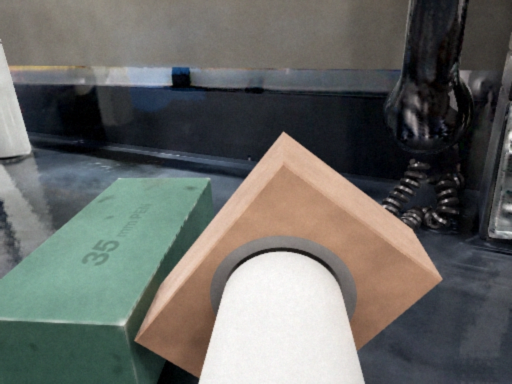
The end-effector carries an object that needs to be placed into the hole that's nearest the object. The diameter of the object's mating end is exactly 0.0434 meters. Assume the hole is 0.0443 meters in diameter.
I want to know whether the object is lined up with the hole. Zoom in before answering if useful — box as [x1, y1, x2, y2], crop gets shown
[150, 144, 390, 384]
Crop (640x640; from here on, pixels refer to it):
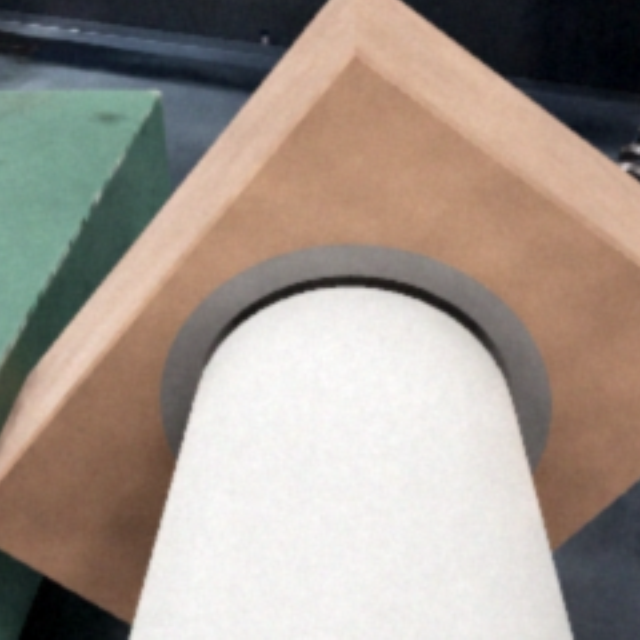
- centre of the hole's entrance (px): [353, 414]
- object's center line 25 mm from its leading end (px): [351, 556]
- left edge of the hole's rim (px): [193, 409]
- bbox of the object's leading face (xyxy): [193, 283, 513, 561]
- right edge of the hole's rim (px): [516, 418]
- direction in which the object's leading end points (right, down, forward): [0.07, -0.30, 0.95]
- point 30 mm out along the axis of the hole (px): [351, 589]
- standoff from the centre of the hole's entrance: 2.5 mm
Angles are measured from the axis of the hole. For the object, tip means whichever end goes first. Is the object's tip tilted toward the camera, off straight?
No.
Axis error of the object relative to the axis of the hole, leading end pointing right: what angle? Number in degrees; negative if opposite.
-0.1
